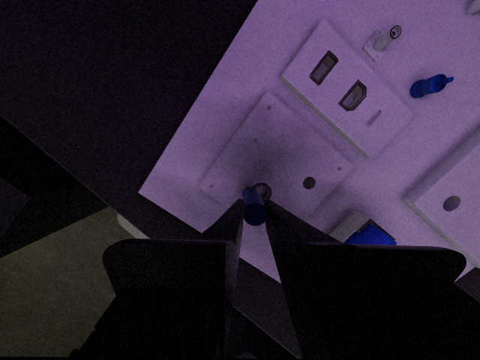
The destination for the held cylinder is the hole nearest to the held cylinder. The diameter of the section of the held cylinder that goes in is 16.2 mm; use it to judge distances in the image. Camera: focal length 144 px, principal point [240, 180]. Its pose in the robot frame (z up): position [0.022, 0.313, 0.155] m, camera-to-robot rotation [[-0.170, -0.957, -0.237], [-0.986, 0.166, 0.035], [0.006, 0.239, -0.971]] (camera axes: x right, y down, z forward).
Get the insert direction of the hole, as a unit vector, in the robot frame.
[0.00, 0.00, -1.00]
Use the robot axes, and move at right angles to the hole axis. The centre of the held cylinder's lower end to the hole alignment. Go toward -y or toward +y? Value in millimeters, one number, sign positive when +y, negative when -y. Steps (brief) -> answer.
Move to the right ≈ 11.1 mm, along [0.16, -0.99, 0.00]
Move further from the camera ≈ 3.4 mm, along [-0.99, -0.16, 0.00]
y: 11.1 × -0.99 + 3.4 × -0.16 = -11.5 mm
Final answer: -11.5
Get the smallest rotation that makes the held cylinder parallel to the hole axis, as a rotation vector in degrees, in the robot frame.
[-1, -4, 0]
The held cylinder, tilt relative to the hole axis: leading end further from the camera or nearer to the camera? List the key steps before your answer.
If it were straight, the held cylinder would be seen about 20° from end-on
It's seen about 16° from end-on
Its rear end leans 20 - 16 = 4° nearer to the camera, so its leading end points further from the camera
Final answer: further
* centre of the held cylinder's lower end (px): [249, 194]
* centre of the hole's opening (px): [261, 193]
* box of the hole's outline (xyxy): [252, 185, 269, 201]
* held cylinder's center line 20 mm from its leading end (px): [251, 200]
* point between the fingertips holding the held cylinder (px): [251, 205]
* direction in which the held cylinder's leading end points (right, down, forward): [-0.01, -0.16, 0.99]
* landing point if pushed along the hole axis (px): [249, 193]
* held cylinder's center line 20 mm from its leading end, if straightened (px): [251, 202]
